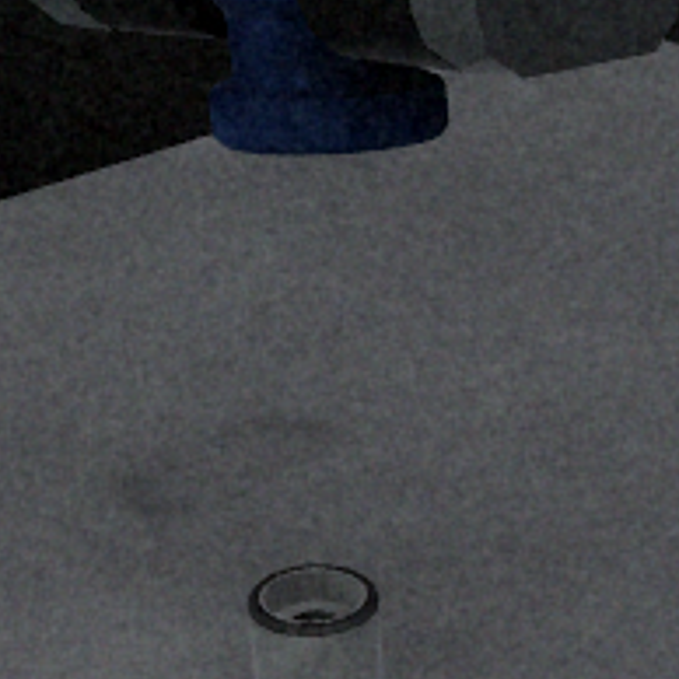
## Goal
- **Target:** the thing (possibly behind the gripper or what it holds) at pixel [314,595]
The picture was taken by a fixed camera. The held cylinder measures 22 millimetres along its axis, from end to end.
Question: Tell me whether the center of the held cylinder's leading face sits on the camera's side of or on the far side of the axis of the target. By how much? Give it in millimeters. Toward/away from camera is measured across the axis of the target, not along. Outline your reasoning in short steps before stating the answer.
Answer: Lower end at (333, 136), target at (314, 595)
Gap along the axis ≈ 27.2 mm
Pushed straight on, it lands at (353, 514)
Its miss has a component of 78.9 px away from the camera
Scale that way ≈ 7.59 px/mm
Offset = 78.9 / 7.59 = 10.4 mm
Answer: 10.4 mm to the far side
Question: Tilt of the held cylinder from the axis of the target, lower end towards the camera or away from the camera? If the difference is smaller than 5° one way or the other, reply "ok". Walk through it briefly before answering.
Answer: If it were straight, the held cylinder would be seen about 69° from end-on
It's seen about 80° from end-on
Its top leans 80 - 69 = 11° away from the camera, so its lower end points towards the camera
Answer: towards
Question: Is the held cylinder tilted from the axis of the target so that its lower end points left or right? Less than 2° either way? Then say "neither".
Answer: right
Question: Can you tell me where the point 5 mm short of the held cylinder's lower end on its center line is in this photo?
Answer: (324, 55)
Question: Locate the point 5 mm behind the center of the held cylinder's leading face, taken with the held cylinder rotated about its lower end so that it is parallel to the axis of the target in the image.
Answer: (328, 58)
